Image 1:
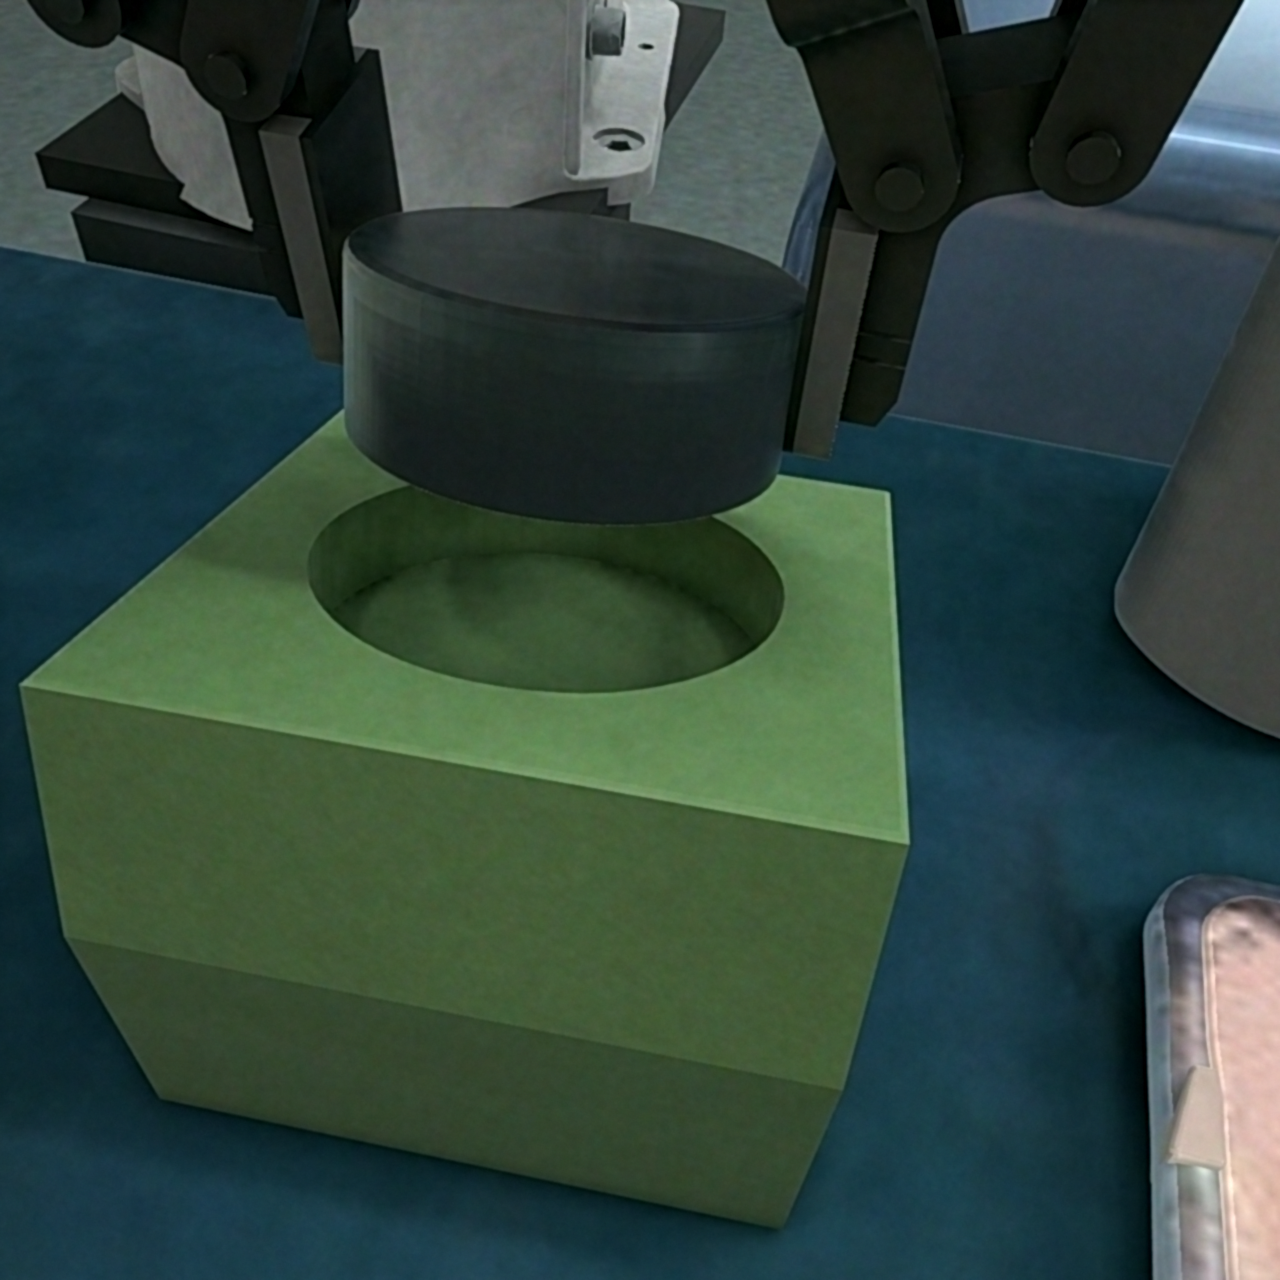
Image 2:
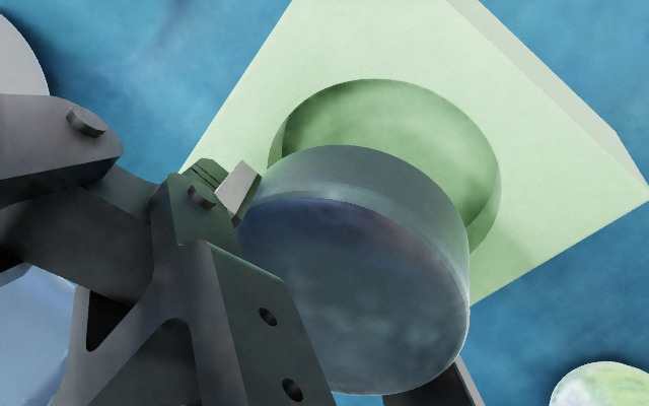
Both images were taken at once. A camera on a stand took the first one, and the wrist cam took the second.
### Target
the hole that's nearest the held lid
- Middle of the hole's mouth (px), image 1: (550, 565)
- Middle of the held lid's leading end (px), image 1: (565, 433)
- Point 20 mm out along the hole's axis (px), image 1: (559, 431)
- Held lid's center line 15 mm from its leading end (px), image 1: (576, 328)
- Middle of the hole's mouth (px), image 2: (377, 193)
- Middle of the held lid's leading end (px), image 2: (350, 246)
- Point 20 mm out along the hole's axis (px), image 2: (366, 235)
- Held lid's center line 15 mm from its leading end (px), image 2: (337, 284)
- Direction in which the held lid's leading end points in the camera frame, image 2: [0.26, -0.54, 0.80]
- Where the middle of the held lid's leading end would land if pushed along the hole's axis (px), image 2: (361, 211)
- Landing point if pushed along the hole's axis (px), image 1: (557, 540)
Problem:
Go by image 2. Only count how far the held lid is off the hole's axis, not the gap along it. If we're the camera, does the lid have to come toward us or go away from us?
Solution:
toward us
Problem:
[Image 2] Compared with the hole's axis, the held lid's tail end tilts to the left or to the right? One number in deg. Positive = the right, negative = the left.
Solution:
-1.4
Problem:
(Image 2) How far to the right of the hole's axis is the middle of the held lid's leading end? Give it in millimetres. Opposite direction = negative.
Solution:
-3.1
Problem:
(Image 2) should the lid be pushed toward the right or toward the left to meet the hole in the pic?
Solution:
toward the right
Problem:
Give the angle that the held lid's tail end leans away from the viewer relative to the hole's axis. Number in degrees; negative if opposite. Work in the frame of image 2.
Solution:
-0.5
